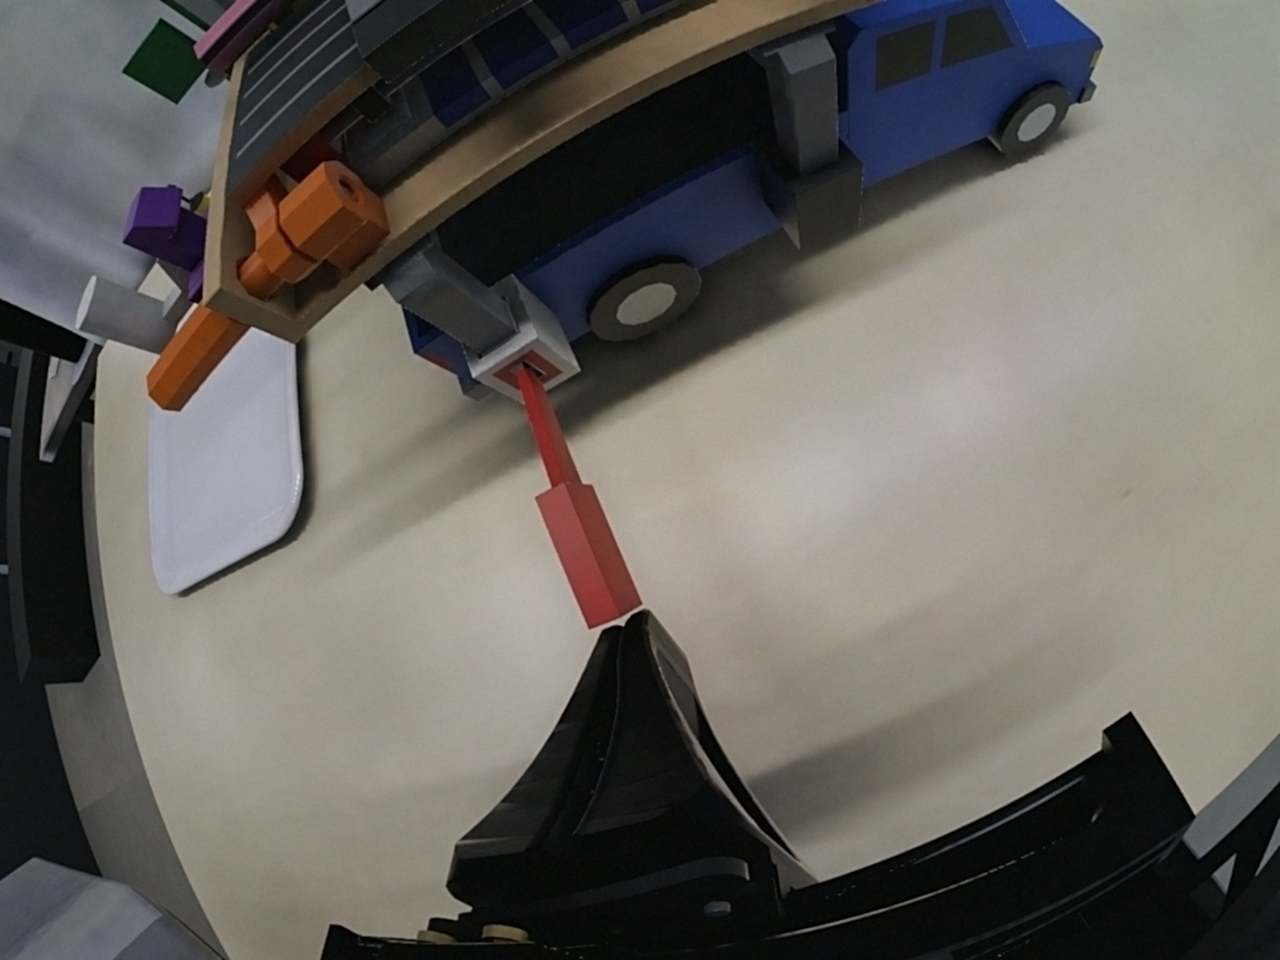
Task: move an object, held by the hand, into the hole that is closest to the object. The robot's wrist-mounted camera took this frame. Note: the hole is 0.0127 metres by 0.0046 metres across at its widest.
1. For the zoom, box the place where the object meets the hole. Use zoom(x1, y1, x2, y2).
zoom(450, 310, 610, 470)
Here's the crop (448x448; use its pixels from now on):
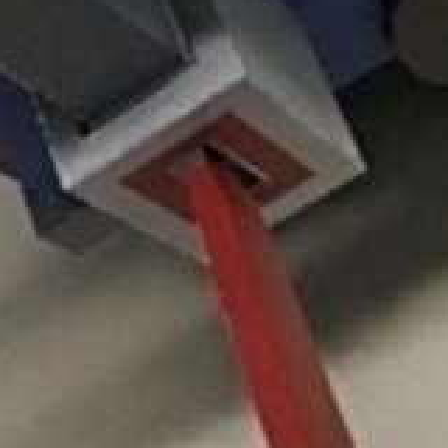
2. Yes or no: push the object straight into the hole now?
No. Swing the object's back end 5 degrees nearer to the camera, pivoting on its leading end. Turn it 3 degrees clockwise, as seen from its back end. Move the object 0.8 mm to the right and 6.4 mm further from the camera. Then guide it straight in.
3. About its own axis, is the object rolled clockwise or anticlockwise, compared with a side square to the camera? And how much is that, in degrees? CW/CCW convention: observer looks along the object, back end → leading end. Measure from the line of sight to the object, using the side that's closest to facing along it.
22 degrees anticlockwise
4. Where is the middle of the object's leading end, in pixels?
(210, 170)
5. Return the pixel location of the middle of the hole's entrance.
(221, 176)
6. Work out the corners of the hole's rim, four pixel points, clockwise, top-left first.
(169, 169), (210, 144), (269, 184), (231, 206)
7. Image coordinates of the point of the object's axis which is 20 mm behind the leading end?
(279, 345)
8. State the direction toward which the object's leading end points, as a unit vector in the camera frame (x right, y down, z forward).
[-0.39, -0.91, 0.16]
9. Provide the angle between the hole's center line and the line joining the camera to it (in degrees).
61
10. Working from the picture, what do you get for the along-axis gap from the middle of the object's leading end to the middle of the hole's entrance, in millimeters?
2.4
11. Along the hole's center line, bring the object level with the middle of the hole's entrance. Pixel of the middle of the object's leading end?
(203, 151)
